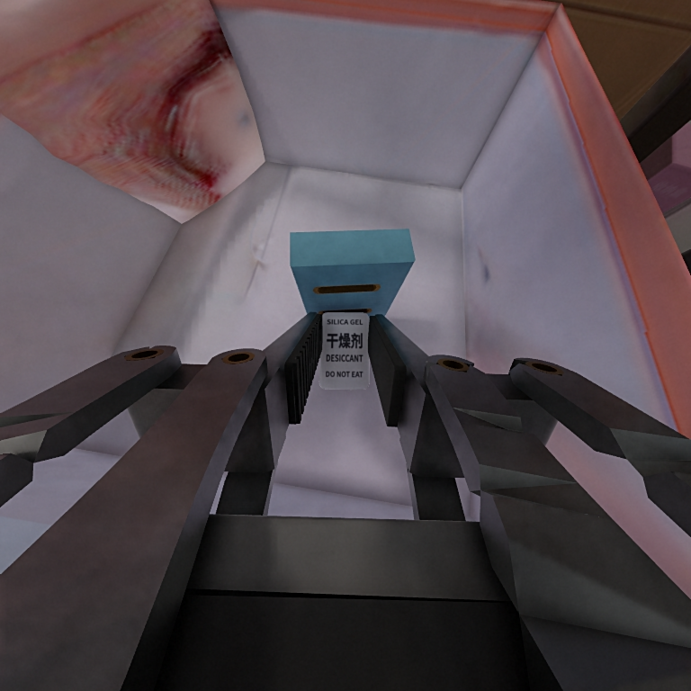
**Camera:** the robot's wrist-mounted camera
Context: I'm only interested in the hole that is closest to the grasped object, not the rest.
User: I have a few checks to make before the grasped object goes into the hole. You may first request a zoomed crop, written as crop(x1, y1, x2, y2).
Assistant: crop(270, 270, 410, 410)
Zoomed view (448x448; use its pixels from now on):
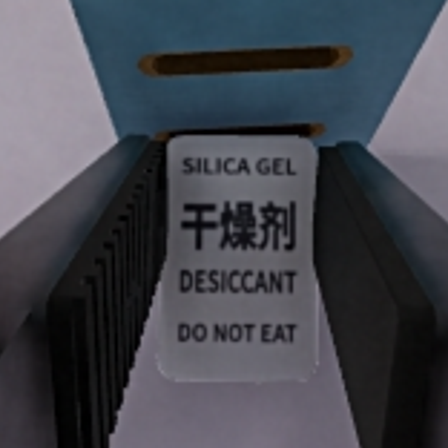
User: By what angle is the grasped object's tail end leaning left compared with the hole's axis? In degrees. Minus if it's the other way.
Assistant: 5
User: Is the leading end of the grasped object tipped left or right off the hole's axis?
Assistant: right
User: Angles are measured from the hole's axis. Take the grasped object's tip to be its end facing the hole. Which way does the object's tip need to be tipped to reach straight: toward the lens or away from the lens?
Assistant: Away from the lens, by 8°.
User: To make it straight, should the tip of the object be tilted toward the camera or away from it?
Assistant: The tip should be tilted 8° away from the camera.
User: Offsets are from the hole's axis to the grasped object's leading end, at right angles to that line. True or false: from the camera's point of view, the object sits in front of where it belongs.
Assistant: True
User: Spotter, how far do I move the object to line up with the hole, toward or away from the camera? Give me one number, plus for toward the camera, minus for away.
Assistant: -5.9 mm
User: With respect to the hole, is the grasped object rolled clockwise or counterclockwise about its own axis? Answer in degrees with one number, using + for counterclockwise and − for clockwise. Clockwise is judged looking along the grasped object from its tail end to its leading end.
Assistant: 3
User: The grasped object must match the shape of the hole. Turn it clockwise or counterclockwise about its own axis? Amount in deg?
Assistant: clockwise, 3°
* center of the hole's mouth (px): (240, 134)
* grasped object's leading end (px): (240, 135)
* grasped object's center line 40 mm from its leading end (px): (237, 352)
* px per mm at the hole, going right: 5.1
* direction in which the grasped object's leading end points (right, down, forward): [0.01, -0.99, 0.14]
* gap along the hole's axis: 2.9 mm
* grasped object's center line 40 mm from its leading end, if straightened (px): (257, 350)
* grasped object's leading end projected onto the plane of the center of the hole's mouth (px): (239, 120)
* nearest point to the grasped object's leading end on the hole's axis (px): (241, 148)
